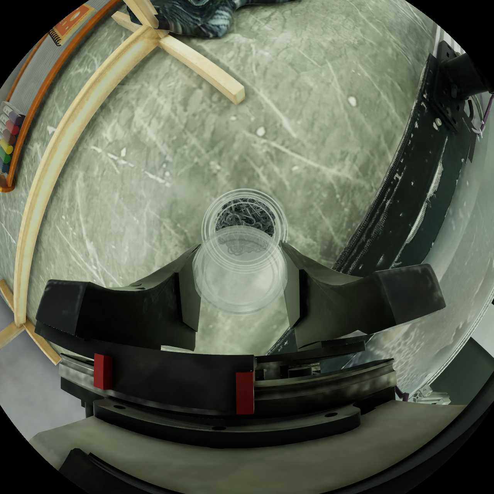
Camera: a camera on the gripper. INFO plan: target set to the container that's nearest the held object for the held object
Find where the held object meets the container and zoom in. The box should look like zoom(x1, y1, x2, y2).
zoom(140, 150, 360, 370)
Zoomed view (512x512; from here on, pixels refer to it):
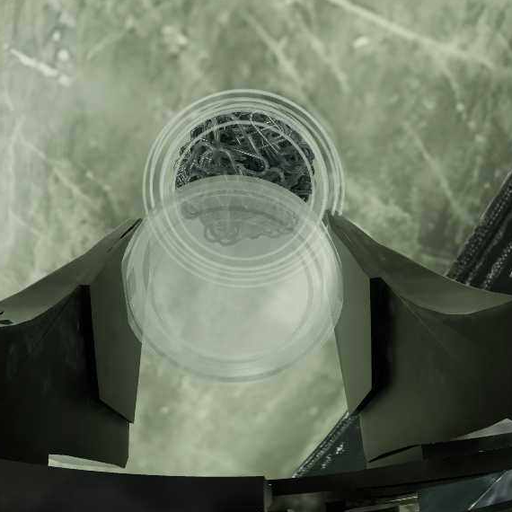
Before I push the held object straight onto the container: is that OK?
Not yet. Swing the held object's back end 3.1° toward the camera, pivoting on its leading end. Shift the held object 21.8 mm toward the camera. Then push it straight on.
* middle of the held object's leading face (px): (232,277)
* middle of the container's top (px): (243,193)
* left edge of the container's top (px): (159,183)
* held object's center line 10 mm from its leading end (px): (231,294)
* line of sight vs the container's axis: 12.1°
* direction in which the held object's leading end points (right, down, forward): [0.00, -0.33, 0.94]
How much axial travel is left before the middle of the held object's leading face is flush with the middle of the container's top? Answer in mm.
Can't tell exactly when looking along the axis: probably 3 to 18 mm. A look from the side would settle it.
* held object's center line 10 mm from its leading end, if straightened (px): (230,292)
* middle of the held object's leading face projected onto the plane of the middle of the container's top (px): (234,264)
